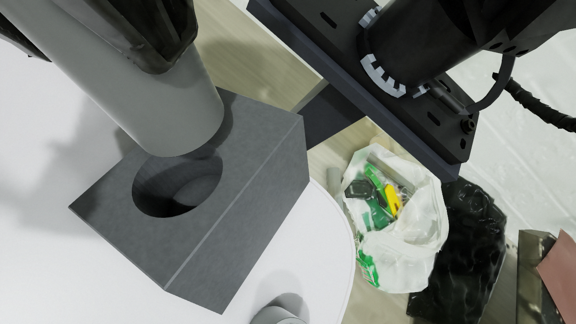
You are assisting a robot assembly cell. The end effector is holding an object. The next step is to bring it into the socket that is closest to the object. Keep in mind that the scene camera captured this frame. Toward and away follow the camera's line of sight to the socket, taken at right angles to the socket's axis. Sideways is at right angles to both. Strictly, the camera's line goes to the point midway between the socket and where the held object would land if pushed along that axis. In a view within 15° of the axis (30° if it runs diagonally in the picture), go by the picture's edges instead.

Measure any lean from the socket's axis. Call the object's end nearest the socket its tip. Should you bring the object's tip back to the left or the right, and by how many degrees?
The left, 4°
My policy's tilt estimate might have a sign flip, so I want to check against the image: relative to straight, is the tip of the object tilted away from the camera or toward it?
The tip is tilted away from the camera.
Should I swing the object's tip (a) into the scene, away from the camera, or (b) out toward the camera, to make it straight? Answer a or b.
b
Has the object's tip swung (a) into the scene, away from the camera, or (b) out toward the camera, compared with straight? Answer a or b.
a
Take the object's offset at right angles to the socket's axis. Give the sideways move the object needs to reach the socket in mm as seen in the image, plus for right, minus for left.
-10 mm
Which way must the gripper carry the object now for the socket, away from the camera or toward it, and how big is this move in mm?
Toward the camera, 7 mm.
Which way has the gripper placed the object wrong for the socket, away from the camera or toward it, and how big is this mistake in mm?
Away from the camera, 7 mm.
